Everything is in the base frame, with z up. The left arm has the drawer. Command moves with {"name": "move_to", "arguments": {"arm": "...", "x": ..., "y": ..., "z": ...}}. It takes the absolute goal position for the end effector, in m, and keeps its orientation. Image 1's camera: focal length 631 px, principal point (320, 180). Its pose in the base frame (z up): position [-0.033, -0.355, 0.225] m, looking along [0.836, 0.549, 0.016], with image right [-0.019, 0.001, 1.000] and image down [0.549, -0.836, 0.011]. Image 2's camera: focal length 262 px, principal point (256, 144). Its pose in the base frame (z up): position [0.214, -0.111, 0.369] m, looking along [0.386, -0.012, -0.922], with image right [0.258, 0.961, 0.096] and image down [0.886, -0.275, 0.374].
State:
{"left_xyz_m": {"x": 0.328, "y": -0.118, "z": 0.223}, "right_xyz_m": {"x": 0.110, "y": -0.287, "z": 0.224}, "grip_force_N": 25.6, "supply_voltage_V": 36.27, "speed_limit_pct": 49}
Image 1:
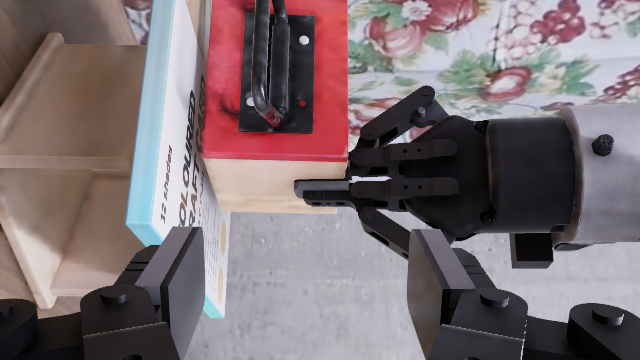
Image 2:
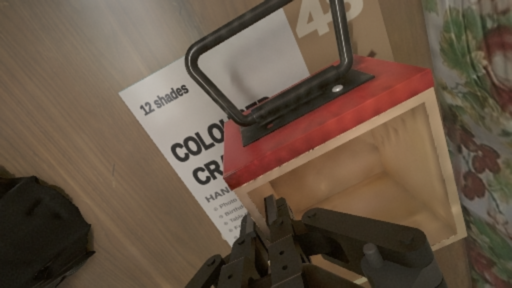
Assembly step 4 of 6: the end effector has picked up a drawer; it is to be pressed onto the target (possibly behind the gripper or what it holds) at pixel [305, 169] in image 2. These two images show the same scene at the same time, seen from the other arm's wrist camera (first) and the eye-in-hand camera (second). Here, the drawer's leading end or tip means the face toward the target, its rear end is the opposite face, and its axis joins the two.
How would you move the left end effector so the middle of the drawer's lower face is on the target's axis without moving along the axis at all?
{"name": "move_to", "arguments": {"arm": "left", "x": 0.351, "y": -0.128, "z": 0.223}}
